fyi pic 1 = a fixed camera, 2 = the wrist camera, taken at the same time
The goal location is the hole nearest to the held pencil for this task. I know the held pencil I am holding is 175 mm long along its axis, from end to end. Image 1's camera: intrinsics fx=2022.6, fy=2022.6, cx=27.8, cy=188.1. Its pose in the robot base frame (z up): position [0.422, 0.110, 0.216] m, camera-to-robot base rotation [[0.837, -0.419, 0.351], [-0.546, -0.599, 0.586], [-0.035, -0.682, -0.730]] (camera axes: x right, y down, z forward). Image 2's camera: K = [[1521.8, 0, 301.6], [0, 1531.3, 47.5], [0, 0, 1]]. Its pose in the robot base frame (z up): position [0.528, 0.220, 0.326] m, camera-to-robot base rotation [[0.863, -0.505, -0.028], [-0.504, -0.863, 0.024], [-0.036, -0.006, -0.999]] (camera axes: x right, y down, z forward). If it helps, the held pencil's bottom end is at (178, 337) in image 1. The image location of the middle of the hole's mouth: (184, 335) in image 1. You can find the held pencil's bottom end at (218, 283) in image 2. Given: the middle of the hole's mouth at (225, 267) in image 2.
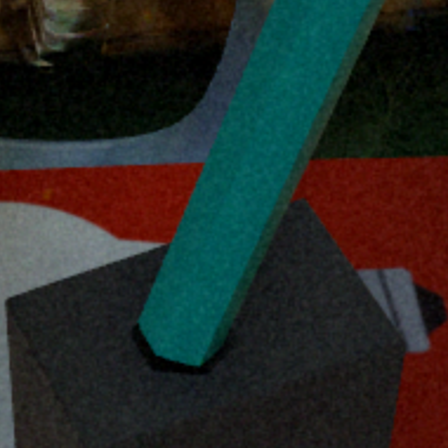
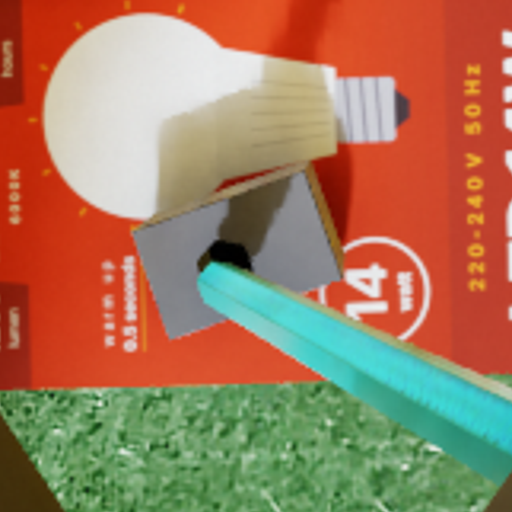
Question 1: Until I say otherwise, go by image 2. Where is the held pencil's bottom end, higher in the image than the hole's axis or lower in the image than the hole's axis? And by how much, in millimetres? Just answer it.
2.2 mm lower
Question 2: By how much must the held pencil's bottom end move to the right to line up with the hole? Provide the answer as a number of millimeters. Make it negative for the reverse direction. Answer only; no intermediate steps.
0.8
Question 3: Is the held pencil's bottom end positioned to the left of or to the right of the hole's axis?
left
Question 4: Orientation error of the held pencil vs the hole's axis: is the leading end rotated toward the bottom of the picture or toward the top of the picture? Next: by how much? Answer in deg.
2° down
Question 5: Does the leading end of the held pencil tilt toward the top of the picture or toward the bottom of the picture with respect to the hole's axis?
down
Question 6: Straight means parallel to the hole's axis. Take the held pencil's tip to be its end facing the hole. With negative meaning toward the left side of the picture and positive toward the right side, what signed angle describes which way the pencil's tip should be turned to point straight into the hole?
+16°
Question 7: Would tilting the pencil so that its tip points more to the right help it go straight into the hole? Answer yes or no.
yes
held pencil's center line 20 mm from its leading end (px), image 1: (250, 176)
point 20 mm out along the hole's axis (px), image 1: (189, 182)
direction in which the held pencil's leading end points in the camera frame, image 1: [-0.24, 0.70, 0.67]
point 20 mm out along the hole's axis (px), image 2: (213, 285)
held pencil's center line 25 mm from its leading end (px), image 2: (251, 300)
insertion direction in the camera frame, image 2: [0.04, 0.01, 1.00]
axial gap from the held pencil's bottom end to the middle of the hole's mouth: 2.6 mm
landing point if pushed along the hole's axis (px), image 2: (220, 280)
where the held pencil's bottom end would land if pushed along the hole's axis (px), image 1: (177, 355)
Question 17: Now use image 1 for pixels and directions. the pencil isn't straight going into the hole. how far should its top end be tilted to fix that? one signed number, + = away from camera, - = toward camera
-5°
